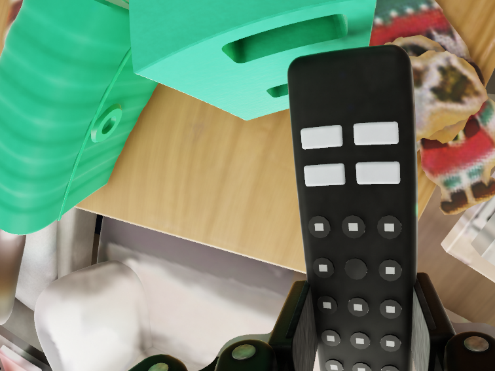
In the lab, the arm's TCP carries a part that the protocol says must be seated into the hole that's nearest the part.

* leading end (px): (349, 53)
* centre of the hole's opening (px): (286, 38)
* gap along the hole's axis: 0.8 cm
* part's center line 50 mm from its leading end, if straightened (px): (386, 226)
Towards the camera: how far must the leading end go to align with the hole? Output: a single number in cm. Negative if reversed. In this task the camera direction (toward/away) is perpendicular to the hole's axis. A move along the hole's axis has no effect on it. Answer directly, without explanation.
0.2
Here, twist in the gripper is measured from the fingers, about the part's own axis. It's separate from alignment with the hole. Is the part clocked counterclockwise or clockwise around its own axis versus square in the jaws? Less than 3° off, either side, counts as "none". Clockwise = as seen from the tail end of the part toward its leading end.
counterclockwise
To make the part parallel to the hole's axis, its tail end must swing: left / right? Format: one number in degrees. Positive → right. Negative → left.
8.1
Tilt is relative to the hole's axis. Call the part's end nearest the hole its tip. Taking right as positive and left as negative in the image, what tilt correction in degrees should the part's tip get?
-8.1°
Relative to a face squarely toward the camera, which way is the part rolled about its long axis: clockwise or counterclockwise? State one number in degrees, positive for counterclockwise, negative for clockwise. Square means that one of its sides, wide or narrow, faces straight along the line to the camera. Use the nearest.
13.1
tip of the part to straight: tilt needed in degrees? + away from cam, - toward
+5.1°
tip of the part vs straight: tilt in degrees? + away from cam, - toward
-5.1°
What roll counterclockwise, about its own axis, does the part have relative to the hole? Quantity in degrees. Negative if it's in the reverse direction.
15.0
